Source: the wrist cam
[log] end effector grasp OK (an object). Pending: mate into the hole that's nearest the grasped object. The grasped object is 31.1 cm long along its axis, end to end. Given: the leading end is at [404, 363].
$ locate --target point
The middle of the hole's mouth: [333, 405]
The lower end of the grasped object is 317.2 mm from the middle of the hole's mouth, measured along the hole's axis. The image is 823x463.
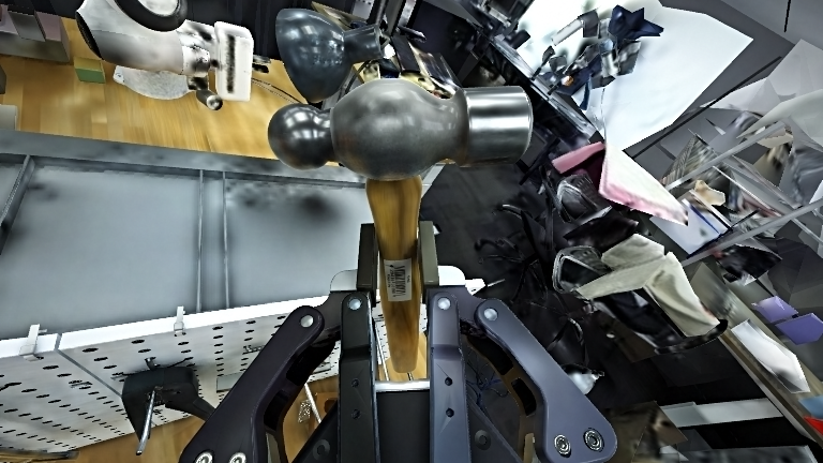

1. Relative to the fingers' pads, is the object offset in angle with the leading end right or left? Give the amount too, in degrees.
Right, 1°
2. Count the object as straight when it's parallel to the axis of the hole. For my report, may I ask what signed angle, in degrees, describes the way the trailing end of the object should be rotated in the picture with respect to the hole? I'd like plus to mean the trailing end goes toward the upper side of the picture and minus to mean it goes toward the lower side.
-13°
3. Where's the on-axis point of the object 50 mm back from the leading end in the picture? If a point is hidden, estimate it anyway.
[403, 349]
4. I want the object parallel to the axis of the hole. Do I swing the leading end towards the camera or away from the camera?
Towards
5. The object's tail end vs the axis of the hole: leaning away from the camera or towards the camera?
Towards
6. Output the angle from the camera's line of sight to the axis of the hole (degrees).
15°
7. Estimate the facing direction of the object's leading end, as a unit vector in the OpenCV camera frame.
[0.00, 0.63, 0.78]
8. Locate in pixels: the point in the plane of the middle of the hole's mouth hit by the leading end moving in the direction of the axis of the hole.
[333, 405]
